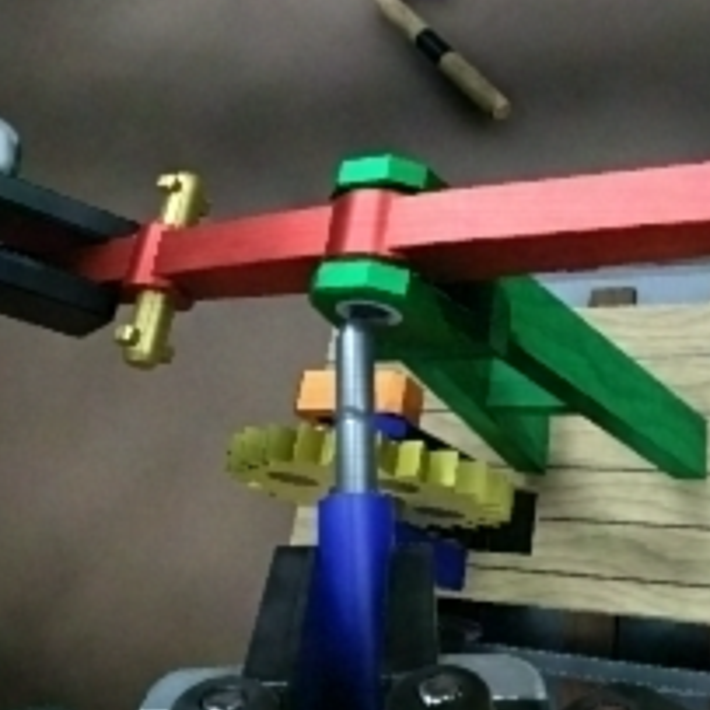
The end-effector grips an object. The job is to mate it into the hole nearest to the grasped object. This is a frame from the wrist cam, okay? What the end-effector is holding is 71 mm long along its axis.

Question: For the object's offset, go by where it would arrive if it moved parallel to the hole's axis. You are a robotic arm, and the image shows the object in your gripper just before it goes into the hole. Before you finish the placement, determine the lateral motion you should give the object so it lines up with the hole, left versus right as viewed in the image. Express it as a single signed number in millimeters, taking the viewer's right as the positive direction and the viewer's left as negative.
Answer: +2.1 mm
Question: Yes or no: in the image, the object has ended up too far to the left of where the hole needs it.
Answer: Yes
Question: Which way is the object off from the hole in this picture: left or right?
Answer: left
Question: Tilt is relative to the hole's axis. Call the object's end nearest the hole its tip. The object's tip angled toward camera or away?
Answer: away
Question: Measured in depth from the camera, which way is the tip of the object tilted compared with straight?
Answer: Away from the camera
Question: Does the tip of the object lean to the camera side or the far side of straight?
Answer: It leans to the far side, by 5°.
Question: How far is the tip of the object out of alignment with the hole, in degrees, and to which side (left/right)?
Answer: 10 degrees, left
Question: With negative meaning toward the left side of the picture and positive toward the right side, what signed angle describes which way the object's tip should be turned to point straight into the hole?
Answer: +10°
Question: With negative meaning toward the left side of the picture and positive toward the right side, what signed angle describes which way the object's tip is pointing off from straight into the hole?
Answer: -10°
